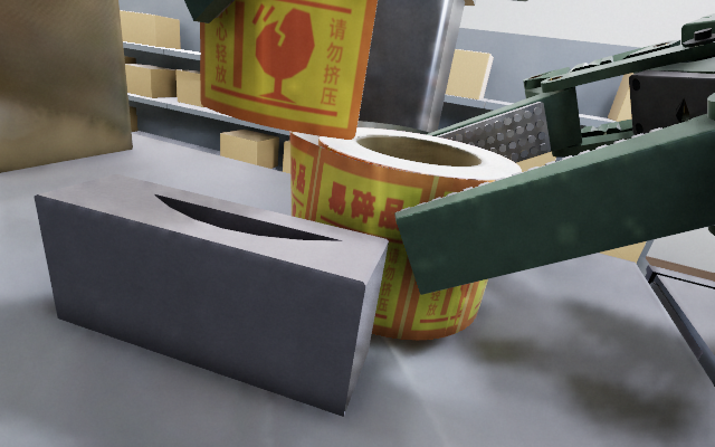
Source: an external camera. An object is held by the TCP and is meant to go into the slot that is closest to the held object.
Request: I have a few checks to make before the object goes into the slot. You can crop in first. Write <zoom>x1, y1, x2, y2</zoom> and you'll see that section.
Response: <zoom>130, 0, 460, 330</zoom>
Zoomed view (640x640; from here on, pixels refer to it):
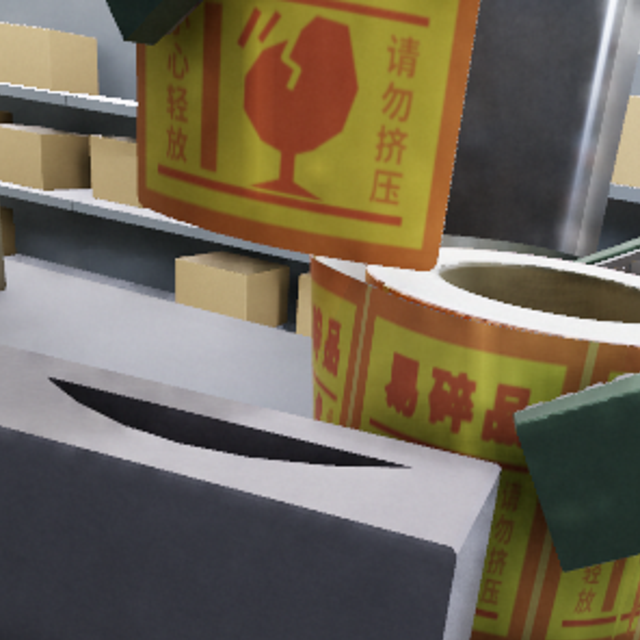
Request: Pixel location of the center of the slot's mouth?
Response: [200, 431]
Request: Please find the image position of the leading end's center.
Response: [269, 240]
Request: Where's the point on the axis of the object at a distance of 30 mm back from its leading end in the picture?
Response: [284, 20]
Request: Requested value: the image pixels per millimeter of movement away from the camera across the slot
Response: 3.2
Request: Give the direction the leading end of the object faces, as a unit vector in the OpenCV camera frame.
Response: [-0.16, 0.89, 0.42]
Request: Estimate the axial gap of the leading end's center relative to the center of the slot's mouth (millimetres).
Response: 19.4 mm
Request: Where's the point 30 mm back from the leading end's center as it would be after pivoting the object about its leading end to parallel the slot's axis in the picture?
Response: [280, 20]
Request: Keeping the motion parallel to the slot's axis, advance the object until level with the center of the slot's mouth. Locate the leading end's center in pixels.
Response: [264, 360]
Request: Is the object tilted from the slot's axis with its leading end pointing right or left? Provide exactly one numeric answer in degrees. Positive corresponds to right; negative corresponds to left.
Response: -0.9
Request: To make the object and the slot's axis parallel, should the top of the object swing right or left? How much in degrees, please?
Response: Left, 0.9°
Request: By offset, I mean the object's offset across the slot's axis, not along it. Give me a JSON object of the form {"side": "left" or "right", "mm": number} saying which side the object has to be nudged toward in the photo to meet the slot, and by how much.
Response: {"side": "left", "mm": 8.4}
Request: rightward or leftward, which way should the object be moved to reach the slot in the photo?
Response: leftward
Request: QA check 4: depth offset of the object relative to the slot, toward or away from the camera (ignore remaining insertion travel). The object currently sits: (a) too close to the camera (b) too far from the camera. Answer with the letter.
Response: b
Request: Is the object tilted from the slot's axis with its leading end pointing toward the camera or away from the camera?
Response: Away
